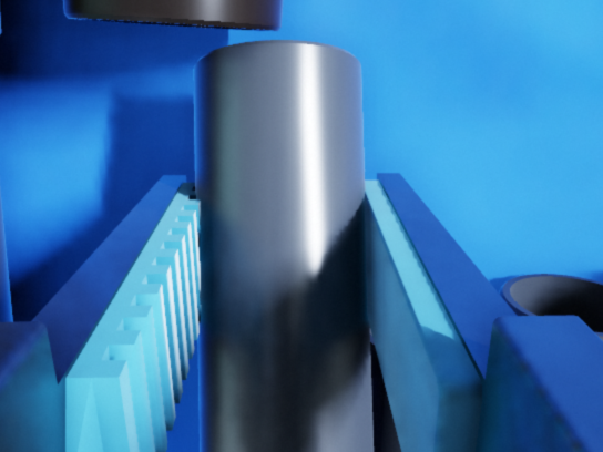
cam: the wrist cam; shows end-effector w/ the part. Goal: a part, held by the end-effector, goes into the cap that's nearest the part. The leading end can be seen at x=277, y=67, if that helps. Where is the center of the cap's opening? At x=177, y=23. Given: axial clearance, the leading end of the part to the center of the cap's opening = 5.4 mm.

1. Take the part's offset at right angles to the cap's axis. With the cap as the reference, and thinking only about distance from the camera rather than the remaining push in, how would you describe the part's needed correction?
Closer to the camera
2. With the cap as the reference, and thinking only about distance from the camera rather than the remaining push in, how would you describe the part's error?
Further from the camera than the target
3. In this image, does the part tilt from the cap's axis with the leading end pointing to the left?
yes
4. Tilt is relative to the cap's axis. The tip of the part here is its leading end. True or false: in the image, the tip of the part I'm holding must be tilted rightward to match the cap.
True
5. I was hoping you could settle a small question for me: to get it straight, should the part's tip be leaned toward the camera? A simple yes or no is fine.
Yes
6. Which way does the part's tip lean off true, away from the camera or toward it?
Away
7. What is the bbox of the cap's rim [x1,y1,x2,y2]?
[78, 15, 266, 29]
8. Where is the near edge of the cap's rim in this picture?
x=167, y=19
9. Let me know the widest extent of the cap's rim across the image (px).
188
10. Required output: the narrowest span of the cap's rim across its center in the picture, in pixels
7
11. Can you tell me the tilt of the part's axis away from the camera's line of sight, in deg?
73
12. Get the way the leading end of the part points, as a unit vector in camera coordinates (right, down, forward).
[-0.03, -1.00, 0.05]
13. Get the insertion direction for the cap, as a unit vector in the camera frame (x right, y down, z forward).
[0.06, -0.96, -0.27]
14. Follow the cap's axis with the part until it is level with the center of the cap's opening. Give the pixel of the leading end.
x=279, y=30
